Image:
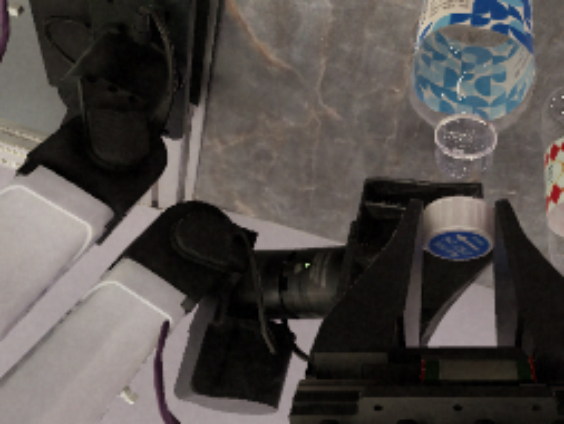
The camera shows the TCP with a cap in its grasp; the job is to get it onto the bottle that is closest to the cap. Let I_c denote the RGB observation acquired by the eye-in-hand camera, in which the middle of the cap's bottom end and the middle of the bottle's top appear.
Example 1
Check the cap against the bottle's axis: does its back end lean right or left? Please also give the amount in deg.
4 degrees right
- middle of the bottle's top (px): (463, 163)
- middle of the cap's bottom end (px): (459, 214)
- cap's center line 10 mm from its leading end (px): (459, 235)
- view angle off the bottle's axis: 51 degrees
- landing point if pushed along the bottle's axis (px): (463, 163)
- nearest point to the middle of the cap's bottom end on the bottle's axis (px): (458, 215)
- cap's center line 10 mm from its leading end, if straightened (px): (457, 235)
